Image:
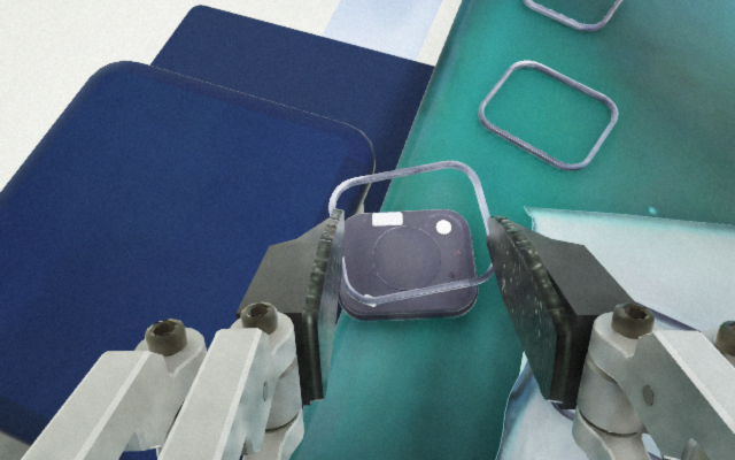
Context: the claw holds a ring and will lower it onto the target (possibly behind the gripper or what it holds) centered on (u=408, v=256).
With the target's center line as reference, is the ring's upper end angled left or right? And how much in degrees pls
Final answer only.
1 degree right
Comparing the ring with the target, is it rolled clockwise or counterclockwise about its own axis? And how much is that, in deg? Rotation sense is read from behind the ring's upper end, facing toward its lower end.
11 degrees counterclockwise
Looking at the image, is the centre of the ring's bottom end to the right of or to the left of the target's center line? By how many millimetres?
0 mm
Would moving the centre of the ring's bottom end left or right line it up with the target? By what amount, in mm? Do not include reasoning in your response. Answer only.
0 mm
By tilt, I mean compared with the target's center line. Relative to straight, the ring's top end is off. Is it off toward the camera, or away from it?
toward
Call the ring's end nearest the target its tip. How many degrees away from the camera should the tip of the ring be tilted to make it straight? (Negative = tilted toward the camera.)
-6°
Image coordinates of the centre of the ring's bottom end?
(412, 230)
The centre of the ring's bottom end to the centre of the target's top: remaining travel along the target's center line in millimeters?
12 mm
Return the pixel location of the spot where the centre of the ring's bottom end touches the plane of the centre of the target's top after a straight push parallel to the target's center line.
(410, 247)
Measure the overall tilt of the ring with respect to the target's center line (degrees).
7
